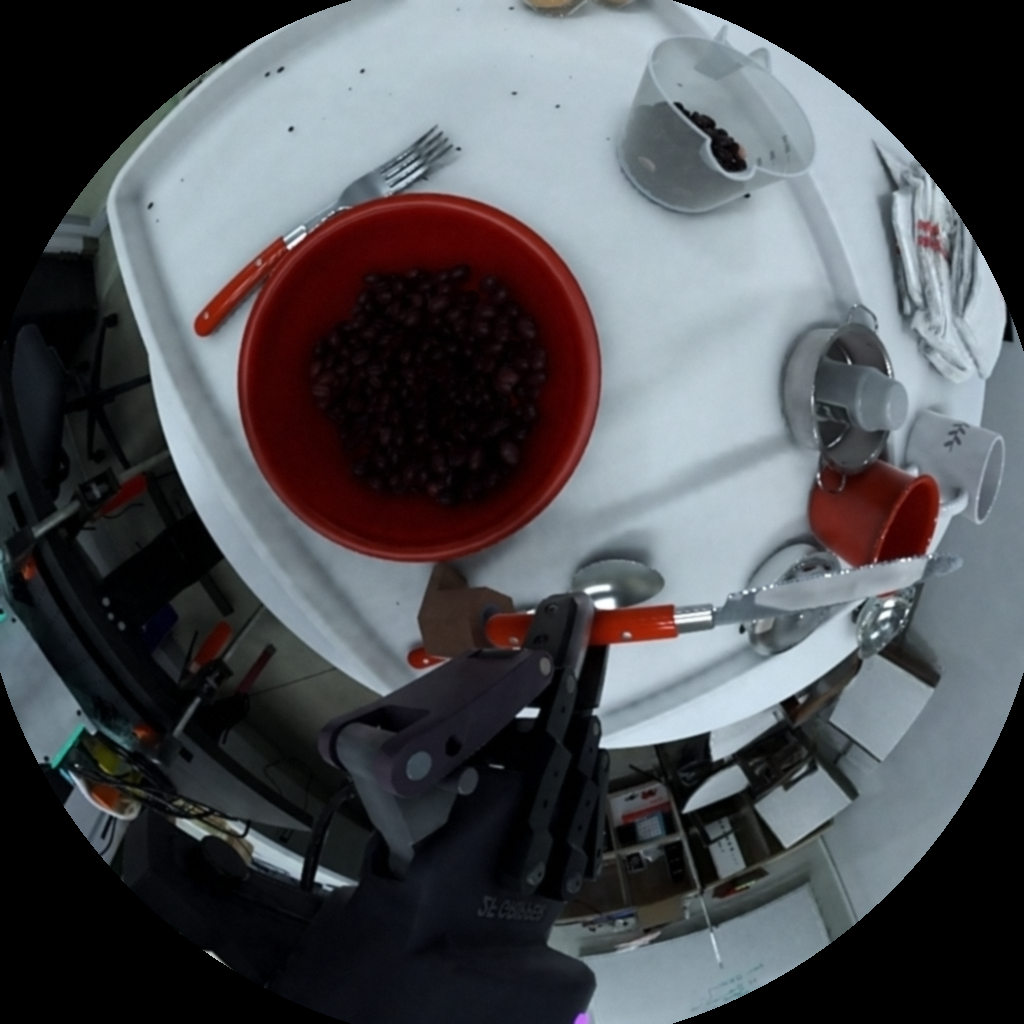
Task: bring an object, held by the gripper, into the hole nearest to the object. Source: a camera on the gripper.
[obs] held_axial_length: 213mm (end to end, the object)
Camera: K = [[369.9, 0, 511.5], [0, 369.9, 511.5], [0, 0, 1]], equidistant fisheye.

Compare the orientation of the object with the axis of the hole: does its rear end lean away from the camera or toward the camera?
away
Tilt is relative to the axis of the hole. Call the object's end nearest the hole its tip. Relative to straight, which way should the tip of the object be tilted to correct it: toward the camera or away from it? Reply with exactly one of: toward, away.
away
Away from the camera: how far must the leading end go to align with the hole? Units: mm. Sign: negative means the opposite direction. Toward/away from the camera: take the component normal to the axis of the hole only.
8.7
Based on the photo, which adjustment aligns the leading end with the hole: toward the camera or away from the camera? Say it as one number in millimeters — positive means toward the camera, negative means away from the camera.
-8.7
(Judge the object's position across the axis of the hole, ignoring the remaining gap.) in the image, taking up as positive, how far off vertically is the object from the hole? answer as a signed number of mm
-2.2 mm
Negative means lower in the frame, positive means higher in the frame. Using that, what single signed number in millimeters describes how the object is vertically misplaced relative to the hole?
-2.2 mm
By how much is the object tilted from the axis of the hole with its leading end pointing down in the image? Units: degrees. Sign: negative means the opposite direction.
0.0
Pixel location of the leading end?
[488, 631]
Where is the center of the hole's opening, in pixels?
[495, 626]
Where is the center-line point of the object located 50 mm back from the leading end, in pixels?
[588, 628]
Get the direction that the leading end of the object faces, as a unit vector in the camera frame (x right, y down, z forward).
[-0.84, 0.18, 0.51]
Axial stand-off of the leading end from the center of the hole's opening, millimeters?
2.6 mm
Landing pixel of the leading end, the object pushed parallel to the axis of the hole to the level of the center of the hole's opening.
[484, 631]
